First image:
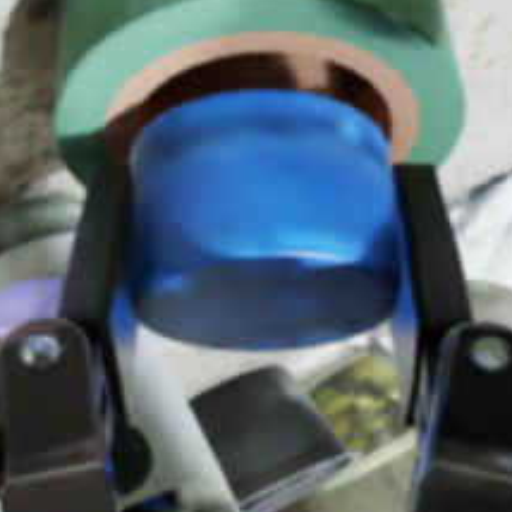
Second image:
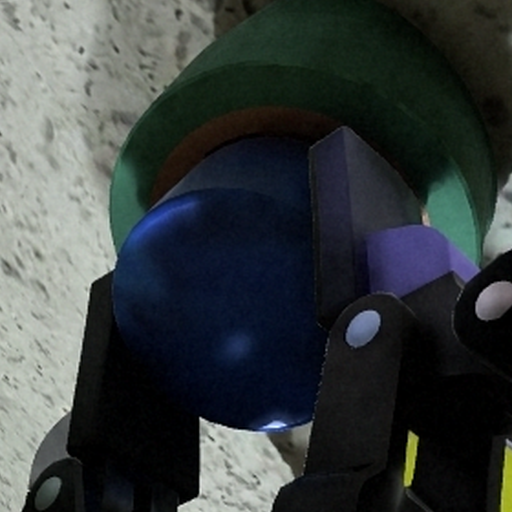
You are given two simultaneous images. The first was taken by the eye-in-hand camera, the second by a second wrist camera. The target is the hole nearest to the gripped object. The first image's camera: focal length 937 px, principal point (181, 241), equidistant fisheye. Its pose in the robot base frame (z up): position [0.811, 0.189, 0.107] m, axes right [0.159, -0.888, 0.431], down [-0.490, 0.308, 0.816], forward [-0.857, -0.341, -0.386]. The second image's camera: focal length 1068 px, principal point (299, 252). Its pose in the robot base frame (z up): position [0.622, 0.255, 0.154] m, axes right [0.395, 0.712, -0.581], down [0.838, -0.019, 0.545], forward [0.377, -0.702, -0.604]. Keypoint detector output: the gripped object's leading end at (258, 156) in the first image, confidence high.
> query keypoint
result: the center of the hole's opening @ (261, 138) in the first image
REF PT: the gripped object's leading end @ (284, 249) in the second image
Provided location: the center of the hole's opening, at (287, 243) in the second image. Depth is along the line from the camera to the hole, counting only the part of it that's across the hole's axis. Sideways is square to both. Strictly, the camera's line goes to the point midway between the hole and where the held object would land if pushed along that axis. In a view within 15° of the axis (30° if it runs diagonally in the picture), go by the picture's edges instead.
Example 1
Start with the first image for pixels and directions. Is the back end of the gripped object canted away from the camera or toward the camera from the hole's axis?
Away
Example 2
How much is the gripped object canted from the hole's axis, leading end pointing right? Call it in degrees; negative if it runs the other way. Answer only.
1
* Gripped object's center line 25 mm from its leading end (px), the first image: (264, 302)
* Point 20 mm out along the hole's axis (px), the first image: (268, 246)
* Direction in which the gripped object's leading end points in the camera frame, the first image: [0.00, -0.91, 0.41]
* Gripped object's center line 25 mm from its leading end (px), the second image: (239, 313)
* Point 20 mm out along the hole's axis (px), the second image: (259, 302)
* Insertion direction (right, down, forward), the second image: [0.22, -0.48, 0.85]
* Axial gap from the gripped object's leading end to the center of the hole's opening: 3 mm
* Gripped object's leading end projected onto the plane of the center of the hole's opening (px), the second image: (289, 240)
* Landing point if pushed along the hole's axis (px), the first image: (257, 140)
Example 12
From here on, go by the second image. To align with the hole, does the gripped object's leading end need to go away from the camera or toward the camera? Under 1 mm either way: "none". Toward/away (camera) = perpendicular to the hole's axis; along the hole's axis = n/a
none
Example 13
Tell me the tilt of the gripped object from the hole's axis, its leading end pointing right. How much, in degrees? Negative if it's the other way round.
4
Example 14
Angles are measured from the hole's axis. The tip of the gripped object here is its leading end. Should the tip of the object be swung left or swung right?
It should be swung left.
